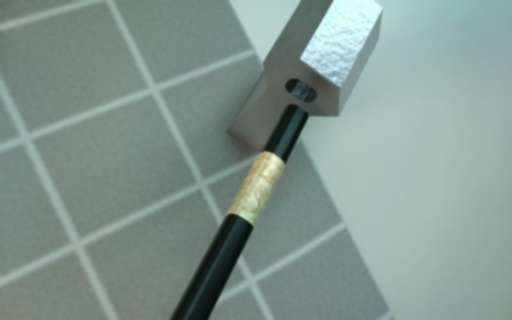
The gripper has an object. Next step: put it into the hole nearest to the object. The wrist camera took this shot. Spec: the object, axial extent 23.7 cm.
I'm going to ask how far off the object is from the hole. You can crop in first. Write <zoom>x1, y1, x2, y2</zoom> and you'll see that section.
<zoom>220, 80, 360, 220</zoom>
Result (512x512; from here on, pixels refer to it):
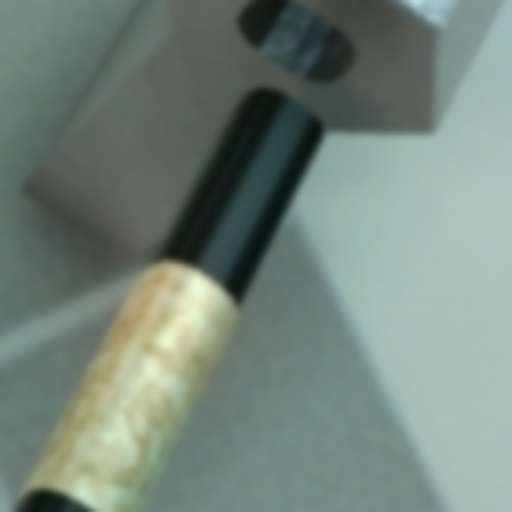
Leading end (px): (281, 118)
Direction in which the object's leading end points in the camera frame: [0.40, -0.74, 0.53]
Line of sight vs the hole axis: 59°
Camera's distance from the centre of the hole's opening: 15.2 cm

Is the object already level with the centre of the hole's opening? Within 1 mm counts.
No
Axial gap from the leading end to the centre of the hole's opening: 0.006 m
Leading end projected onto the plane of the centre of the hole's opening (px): (313, 60)
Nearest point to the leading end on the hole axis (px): (263, 97)

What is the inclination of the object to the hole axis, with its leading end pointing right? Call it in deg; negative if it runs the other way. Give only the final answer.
-1

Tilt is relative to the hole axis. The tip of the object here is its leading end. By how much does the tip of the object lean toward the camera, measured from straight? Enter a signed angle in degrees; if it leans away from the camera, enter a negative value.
-10°

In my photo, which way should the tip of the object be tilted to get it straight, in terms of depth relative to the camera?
Toward the camera
